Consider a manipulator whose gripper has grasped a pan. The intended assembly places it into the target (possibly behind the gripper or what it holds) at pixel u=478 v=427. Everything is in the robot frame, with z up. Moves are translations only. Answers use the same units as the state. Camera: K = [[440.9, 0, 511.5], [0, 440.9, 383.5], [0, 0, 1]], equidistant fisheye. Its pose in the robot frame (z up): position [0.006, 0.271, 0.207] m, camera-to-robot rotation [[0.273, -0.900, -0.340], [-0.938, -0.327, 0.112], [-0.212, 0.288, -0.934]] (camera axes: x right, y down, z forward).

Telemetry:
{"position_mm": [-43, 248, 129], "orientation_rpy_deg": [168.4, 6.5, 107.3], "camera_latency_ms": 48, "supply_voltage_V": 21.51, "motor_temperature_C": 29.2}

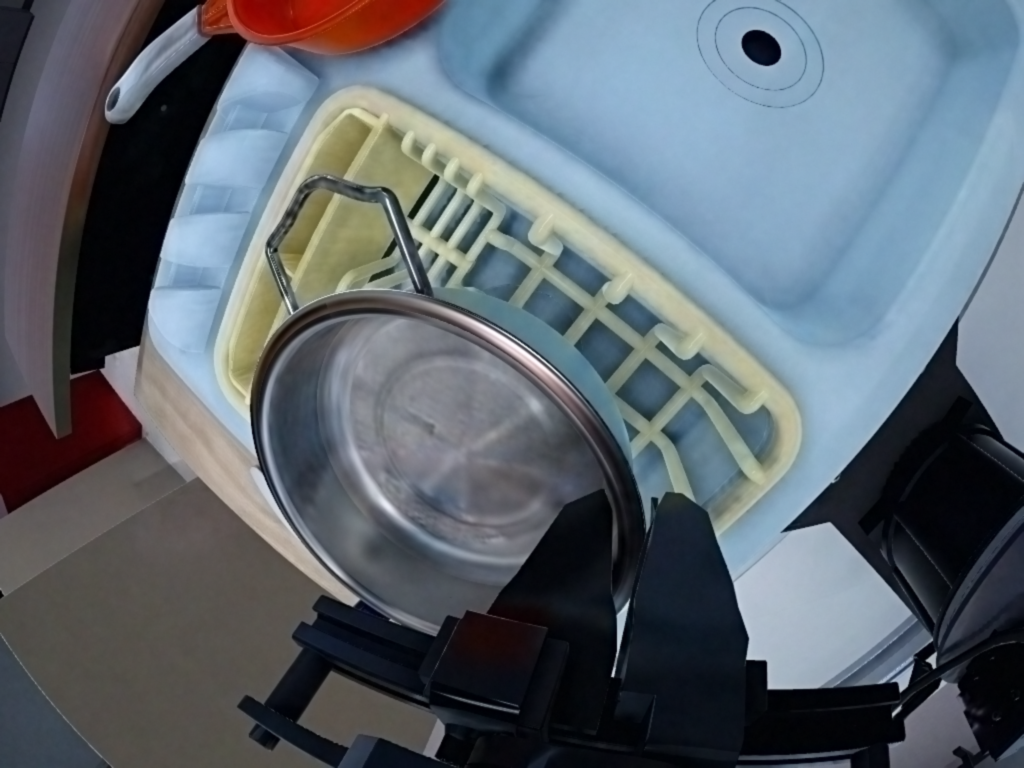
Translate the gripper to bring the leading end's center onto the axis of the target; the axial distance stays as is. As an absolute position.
[-42, 249, 129]
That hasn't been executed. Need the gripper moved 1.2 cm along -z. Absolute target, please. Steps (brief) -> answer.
Now at [-43, 248, 129]
Move by [0, 0, -12]
x: -43 + 0 = -43
y: 248 + 0 = 248
z: 129 - 12 = 117
Final answer: [-43, 248, 117]
